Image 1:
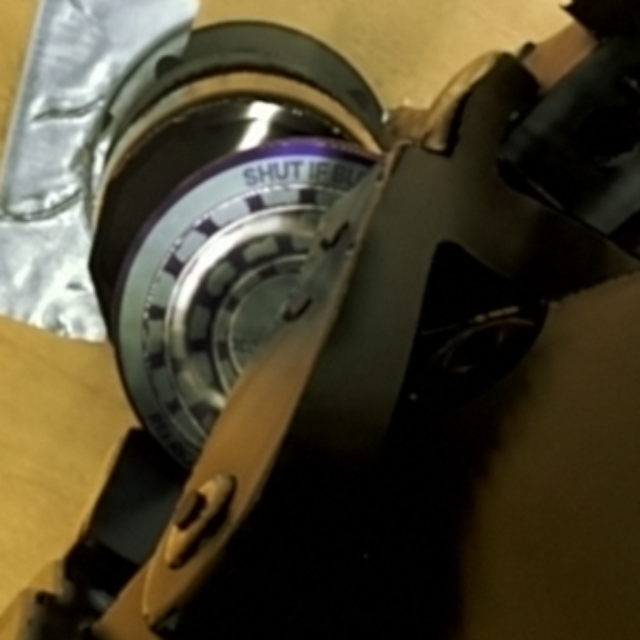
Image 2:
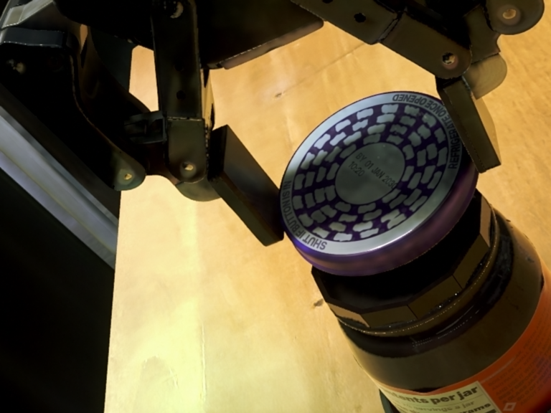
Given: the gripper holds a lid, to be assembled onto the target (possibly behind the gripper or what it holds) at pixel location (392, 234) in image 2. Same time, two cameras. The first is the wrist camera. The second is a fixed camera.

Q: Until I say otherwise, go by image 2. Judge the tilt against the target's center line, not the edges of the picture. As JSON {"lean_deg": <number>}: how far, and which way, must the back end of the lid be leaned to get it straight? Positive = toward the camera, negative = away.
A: {"lean_deg": -8}

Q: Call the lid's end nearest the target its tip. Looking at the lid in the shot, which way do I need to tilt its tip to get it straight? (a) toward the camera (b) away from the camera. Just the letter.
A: a

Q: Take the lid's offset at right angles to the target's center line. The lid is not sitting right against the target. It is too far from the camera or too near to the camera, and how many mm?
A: Too far from the camera, by 12 mm.

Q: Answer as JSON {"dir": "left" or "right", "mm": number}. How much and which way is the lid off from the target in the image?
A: {"dir": "right", "mm": 5}

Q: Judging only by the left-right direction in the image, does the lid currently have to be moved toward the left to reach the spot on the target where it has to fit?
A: Yes
